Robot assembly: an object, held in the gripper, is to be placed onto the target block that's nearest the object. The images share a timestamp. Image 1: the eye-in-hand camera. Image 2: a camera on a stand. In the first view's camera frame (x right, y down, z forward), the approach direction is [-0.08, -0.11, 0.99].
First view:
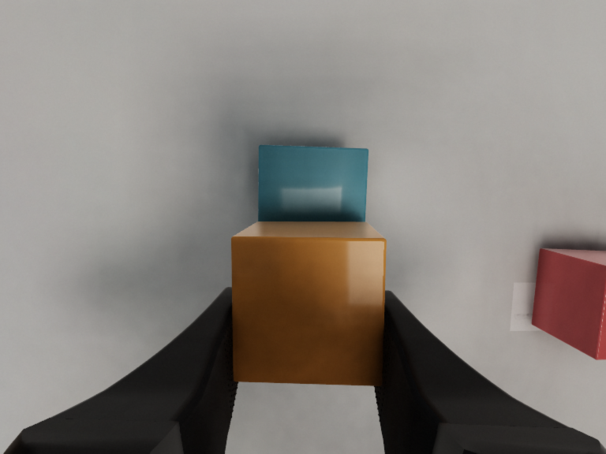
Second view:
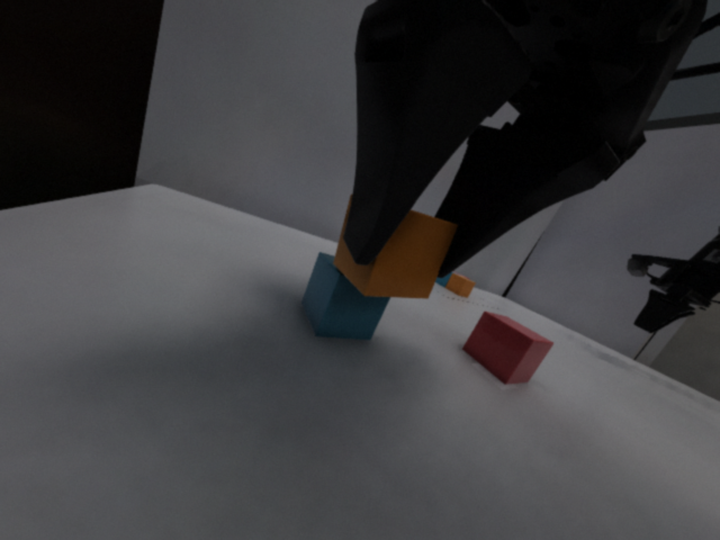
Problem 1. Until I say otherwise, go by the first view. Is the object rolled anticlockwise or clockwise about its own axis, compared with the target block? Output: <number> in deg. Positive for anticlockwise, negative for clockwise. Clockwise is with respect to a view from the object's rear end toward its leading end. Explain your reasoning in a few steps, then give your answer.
Across its leading end, its midline runs from (256, 274) to (366, 276)
Matched to the target block, that would run from (256, 273) to (366, 277)
So it's rolled about 1° anticlockwise
Final answer: 1

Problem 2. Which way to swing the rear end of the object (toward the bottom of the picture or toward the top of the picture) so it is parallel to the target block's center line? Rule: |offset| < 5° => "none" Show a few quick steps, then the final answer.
Leading end at (311, 275)
30 mm back along its center line: (308, 301)
If it were straight, that would be at (322, 300)
The difference has a component of 0.6 px toward the bottom of the picture
At about 3.37 px/mm, that's 0.6 / 3.37 = 0.2 mm
Its rear end leans asin(0.2 / 30) = 0° that way
Final answer: none

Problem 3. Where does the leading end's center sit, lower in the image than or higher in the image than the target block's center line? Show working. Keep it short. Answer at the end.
Leading end at (311, 275), target block at (312, 201)
Gap along the axis ≈ 3.6 mm
Pushed straight on, it lands at (310, 273)
Its miss has a component of 71.4 px toward the bottom of the picture
Scale that way ≈ 2.65 px/mm
Offset = 71.4 / 2.65 = 26.9 mm
Final answer: Lower

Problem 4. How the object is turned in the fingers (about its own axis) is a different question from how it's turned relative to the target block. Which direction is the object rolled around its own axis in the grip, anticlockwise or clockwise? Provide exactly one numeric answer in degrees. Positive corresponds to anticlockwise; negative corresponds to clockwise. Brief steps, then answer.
Across its leading end, its midline runs from (256, 274) to (366, 276)
Square in the fingers, that would run from (256, 273) to (366, 277)
So it's rolled about 1° anticlockwise
Final answer: 1
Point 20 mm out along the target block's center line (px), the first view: (319, 204)
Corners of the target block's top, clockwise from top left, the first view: (258, 143), (369, 147), (364, 256), (256, 255)
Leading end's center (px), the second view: (378, 280)
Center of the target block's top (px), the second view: (355, 268)
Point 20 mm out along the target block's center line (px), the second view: (367, 240)
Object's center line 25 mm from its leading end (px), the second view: (392, 236)
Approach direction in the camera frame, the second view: [-0.38, 0.90, 0.21]
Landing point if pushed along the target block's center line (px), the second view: (375, 286)

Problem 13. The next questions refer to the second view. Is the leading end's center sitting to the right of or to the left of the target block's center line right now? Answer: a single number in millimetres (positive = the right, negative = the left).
15.0

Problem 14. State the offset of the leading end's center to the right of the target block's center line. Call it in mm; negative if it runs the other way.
15.0

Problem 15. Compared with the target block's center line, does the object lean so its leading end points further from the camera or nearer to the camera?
Further

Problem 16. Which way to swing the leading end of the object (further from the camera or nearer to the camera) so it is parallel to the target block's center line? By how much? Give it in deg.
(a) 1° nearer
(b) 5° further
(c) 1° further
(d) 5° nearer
d

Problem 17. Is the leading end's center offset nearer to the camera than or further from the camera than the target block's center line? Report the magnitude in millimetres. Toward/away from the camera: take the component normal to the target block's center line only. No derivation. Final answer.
Nearer, 22.3 mm

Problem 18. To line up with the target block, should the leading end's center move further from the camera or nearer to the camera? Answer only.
Further
